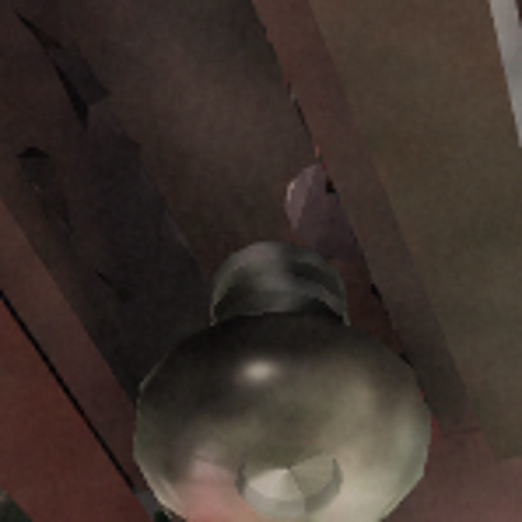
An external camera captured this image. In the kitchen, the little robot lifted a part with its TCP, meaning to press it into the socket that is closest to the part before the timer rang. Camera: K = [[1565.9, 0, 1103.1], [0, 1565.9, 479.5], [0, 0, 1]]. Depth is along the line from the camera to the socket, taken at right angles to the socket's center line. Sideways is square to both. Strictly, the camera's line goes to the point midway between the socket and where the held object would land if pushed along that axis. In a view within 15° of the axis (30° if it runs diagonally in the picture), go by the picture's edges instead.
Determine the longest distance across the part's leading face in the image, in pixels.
135
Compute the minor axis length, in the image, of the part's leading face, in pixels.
102
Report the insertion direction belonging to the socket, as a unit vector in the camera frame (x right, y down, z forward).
[-0.23, -0.60, 0.76]
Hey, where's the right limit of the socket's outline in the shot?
[410, 231]
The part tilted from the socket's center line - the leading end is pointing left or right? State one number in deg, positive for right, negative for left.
-9
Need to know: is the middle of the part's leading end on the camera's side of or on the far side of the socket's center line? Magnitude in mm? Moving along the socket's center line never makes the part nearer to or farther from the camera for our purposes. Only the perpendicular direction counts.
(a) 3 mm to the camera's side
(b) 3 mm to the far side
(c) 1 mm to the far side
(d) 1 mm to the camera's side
a
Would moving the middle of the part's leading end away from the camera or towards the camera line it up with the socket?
Away
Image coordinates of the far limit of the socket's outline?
[334, 259]
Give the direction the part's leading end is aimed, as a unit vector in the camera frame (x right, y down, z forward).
[-0.40, -0.59, 0.70]
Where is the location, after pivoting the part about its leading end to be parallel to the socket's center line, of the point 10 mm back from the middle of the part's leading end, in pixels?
[243, 406]
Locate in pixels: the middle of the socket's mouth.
[349, 212]
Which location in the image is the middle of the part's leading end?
[280, 294]
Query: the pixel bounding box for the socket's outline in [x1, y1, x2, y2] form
[285, 159, 412, 262]
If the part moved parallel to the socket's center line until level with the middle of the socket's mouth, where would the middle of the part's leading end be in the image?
[323, 163]
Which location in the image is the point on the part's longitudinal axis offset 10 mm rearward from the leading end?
[285, 404]
